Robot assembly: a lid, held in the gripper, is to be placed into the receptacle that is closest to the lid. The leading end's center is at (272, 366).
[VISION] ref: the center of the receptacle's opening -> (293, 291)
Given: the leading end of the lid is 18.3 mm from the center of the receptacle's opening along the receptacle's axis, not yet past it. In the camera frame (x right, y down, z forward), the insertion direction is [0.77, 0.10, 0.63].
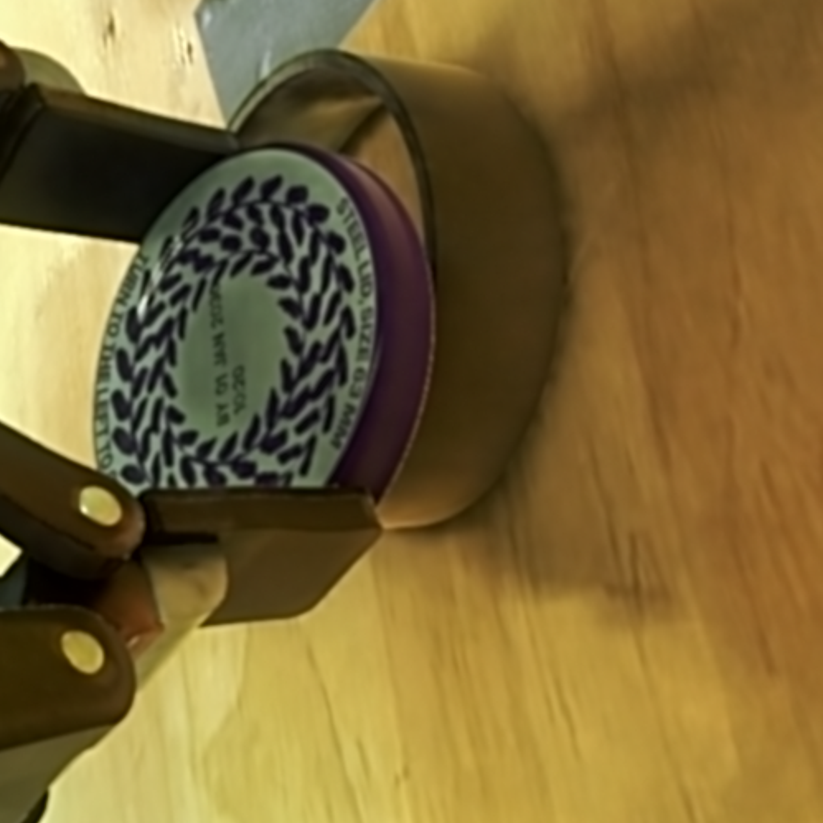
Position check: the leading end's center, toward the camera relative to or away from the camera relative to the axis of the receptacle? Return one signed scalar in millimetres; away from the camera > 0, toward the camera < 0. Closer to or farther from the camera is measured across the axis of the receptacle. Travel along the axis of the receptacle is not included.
-25.8

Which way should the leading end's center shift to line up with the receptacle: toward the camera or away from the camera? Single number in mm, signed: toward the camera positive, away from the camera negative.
-25.8

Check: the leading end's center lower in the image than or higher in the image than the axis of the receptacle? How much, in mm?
lower, 12.1 mm

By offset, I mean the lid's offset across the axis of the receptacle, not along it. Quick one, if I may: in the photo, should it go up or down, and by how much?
Up, 12.1 mm

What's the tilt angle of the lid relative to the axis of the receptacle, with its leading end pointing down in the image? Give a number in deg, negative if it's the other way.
9.3

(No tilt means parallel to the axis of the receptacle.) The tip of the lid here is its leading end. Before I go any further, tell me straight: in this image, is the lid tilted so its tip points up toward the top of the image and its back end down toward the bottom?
No

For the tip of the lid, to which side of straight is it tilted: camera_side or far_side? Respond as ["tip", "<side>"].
["tip", "far_side"]

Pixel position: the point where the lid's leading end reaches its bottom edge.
(225, 592)

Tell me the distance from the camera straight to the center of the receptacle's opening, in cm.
25.9 cm

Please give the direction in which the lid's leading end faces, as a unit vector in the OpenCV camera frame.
[0.64, 0.26, 0.72]

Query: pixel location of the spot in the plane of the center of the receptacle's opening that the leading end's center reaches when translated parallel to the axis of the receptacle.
(374, 371)

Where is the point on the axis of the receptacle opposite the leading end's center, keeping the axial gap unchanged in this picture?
(196, 283)

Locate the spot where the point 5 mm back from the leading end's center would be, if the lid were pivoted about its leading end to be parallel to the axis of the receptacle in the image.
(243, 365)
